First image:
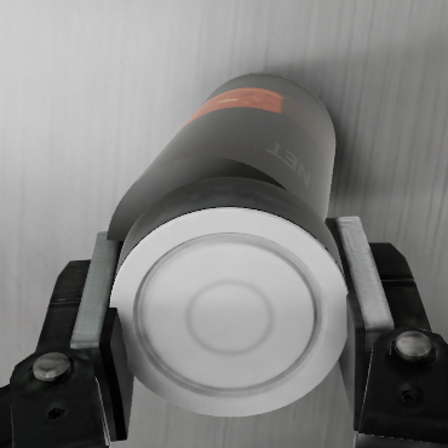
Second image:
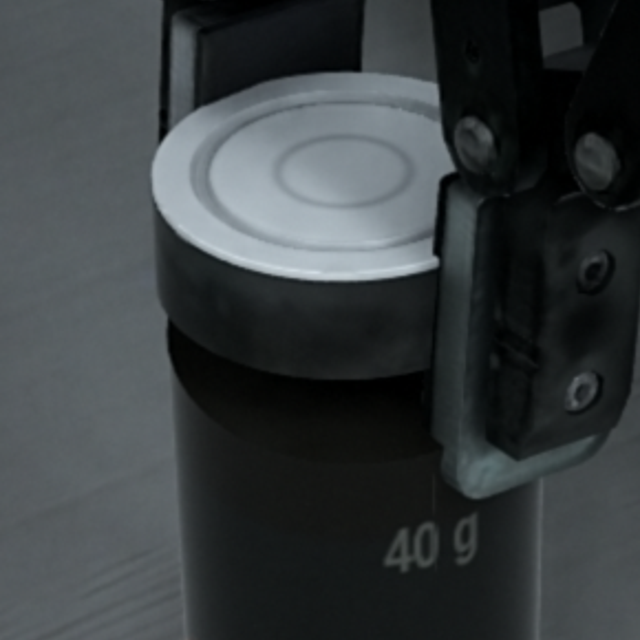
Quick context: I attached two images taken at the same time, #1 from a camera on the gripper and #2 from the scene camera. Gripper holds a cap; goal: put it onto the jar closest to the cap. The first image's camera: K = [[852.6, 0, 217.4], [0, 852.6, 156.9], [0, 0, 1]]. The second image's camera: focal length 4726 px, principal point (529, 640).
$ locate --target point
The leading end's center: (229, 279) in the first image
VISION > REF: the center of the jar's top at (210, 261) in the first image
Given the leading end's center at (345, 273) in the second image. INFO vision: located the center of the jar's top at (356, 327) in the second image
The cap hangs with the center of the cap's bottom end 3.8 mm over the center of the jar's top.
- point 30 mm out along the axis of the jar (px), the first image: (178, 338)
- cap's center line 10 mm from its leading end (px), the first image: (229, 309)
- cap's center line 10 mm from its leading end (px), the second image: (344, 193)
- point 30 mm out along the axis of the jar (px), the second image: (351, 112)
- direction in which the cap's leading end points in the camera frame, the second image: [-0.01, 0.80, 0.60]
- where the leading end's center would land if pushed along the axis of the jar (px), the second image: (346, 299)
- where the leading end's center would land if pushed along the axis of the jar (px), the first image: (232, 271)
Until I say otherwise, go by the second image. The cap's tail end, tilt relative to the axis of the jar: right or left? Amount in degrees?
0°
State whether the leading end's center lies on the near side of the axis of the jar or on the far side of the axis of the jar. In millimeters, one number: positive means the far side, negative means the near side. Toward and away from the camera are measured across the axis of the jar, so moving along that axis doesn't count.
4.4
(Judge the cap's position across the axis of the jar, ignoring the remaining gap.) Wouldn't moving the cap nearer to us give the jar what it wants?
Yes
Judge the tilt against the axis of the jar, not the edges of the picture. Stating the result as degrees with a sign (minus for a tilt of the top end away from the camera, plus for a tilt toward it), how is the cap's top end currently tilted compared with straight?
-10°
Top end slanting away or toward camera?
away
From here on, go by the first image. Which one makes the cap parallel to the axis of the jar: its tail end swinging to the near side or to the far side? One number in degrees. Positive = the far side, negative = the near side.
-3
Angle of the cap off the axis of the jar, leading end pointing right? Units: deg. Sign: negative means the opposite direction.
-10
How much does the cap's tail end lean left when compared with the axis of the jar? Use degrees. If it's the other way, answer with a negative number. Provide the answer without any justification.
-10
